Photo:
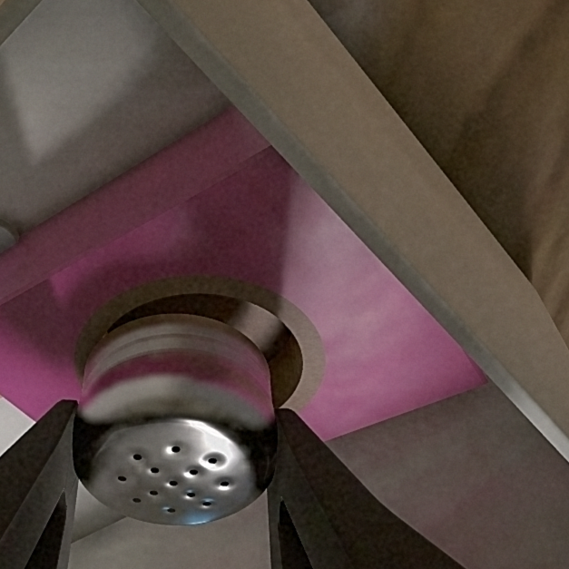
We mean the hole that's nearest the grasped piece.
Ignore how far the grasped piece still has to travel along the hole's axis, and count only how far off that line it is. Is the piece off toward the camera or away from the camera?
away from the camera

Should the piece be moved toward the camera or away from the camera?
toward the camera

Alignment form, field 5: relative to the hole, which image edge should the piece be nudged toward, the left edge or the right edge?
Right edge

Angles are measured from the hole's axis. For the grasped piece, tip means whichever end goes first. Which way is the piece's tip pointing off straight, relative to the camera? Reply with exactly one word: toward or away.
away

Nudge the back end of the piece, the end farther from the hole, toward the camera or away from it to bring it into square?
Away from it

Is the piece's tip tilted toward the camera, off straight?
No.
